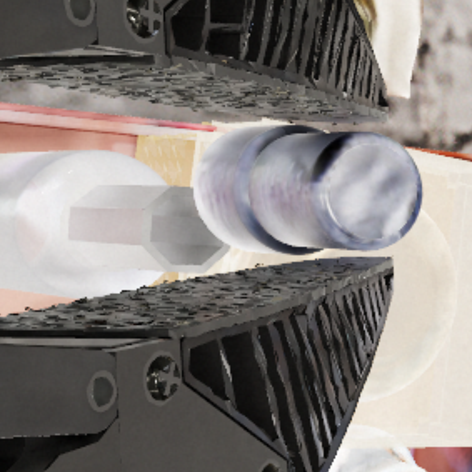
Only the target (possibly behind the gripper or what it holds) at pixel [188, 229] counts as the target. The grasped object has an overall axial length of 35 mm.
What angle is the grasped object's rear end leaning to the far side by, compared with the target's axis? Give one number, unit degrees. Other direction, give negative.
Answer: -1

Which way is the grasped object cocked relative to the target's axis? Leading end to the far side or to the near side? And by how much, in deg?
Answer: far side, 1°

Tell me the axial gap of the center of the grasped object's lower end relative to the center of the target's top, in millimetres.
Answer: 21.7 mm

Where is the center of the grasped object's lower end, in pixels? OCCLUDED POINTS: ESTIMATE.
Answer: (259, 189)

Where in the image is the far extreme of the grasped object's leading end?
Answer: (319, 192)

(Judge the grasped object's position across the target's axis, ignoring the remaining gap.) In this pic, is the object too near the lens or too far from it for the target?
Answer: Too far

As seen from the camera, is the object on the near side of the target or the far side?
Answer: far

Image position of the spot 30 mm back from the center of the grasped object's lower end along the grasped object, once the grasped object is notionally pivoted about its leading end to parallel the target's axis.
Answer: (359, 190)

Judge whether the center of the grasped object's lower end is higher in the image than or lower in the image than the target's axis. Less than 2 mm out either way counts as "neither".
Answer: higher

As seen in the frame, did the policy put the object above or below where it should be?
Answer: Above

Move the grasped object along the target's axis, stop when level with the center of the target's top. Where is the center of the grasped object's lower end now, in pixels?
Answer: (197, 189)

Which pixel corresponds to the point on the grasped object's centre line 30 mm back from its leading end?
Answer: (355, 191)
